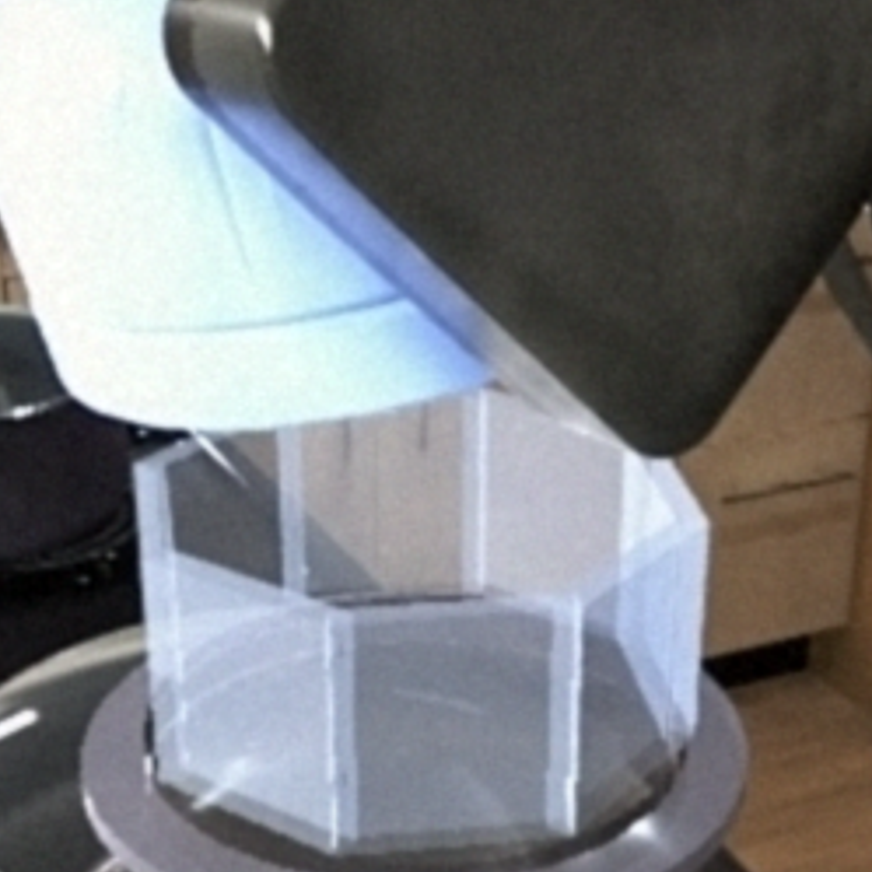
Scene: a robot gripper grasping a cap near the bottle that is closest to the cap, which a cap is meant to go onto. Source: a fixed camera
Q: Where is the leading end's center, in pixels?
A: (432, 246)

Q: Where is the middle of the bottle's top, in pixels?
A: (412, 490)

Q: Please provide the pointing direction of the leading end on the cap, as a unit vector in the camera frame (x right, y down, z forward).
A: [0.26, 0.81, 0.53]

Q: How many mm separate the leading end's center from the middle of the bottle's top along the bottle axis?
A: 12.5 mm

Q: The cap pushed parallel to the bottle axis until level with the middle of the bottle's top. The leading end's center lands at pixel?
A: (433, 522)

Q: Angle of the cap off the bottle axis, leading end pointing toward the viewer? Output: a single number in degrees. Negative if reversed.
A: -3

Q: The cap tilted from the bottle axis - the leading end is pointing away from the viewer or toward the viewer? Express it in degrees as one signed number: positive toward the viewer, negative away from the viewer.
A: -3

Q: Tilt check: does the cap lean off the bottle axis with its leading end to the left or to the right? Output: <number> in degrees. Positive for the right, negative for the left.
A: +16

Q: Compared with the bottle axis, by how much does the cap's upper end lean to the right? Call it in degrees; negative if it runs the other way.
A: -16

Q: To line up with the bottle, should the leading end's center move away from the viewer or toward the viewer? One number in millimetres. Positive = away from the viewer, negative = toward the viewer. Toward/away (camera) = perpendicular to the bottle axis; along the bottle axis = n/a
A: +3.5
